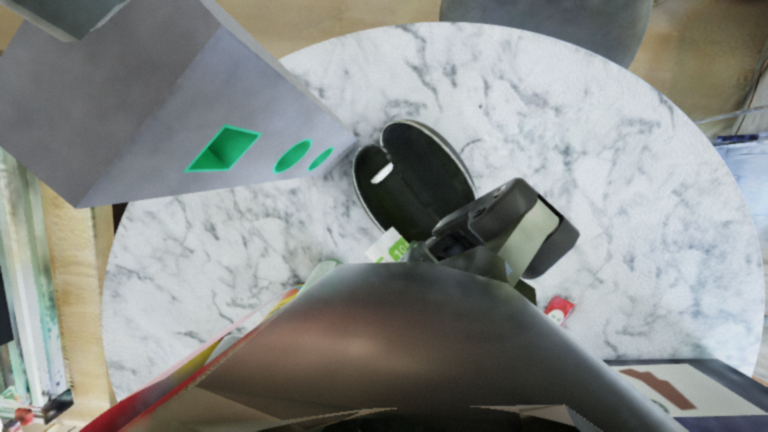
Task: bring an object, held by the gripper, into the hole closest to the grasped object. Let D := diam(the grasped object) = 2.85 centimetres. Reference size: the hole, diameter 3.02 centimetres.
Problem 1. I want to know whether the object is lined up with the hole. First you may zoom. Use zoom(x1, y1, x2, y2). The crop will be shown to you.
zoom(240, 140, 440, 340)
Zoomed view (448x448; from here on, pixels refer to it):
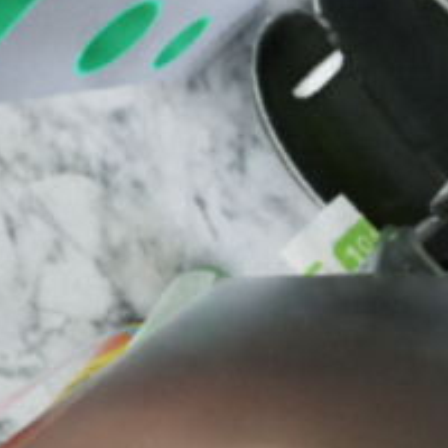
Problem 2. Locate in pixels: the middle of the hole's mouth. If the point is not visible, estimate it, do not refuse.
[119, 37]
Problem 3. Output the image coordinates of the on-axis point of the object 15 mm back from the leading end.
[341, 256]
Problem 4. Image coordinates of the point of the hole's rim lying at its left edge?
[81, 70]
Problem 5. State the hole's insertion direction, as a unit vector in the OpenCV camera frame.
[-0.67, -0.72, -0.15]
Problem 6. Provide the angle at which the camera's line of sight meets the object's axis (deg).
89°
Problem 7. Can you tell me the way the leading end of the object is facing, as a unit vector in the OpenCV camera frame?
[-0.69, -0.72, 0.08]
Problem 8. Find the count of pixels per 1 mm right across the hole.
3.3
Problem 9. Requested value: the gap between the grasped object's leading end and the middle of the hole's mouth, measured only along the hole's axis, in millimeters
83 mm
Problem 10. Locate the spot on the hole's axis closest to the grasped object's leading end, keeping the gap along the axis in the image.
[304, 230]
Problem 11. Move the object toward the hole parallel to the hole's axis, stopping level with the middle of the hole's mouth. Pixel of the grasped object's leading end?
[128, 32]
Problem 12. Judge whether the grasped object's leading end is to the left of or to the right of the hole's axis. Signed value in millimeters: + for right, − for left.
3
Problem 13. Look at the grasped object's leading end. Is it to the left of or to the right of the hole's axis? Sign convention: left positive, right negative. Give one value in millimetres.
-3
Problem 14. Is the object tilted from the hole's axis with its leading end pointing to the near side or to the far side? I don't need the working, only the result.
far side
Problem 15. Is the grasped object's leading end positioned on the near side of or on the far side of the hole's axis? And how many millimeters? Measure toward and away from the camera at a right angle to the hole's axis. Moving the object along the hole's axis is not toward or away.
Unclear from this view: somewhere between 2 mm to the near side and 8 mm to the far side. I'd look again from closer, or from another side.
